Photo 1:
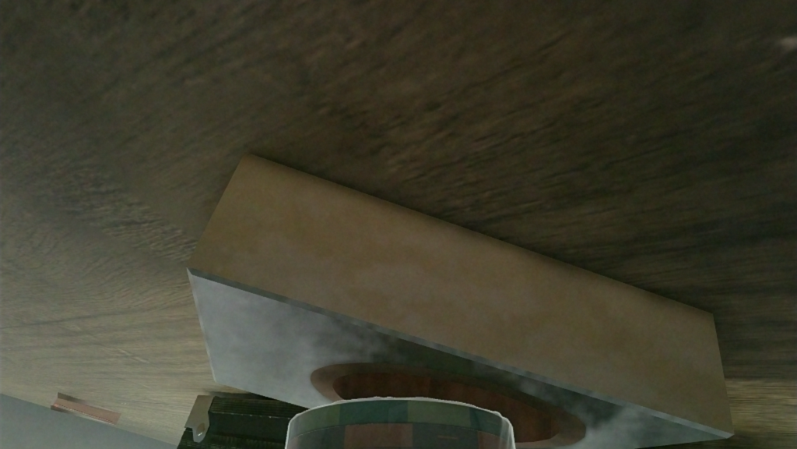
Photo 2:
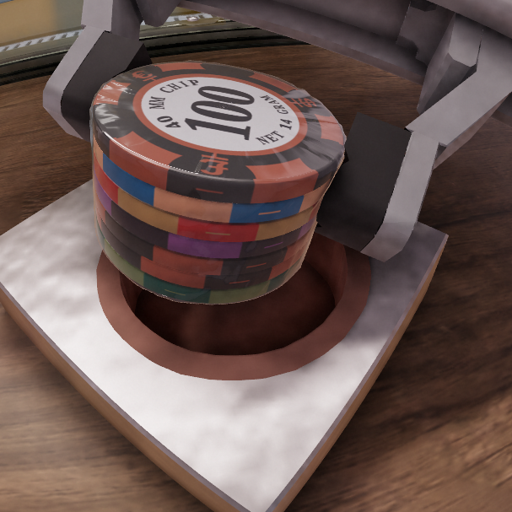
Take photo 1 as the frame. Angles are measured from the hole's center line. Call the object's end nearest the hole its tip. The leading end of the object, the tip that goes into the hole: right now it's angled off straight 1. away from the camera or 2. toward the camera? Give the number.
1
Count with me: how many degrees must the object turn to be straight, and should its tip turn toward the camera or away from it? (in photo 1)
2.9 degrees, toward the camera.
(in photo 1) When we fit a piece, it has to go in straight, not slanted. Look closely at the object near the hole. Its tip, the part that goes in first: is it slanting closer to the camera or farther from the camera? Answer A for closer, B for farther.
B
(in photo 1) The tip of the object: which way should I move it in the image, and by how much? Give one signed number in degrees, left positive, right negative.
-11.0°
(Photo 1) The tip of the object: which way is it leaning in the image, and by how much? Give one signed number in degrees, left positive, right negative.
11.0°
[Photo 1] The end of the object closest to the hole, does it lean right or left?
It leans left.
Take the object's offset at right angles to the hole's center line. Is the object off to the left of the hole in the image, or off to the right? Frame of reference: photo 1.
It's off to the left.
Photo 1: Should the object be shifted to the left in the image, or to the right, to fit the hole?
It should be shifted to the right.
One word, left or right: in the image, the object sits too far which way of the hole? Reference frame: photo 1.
left
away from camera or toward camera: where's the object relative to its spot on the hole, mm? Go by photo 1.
toward camera, 2.5 mm
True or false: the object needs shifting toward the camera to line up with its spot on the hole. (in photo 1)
False
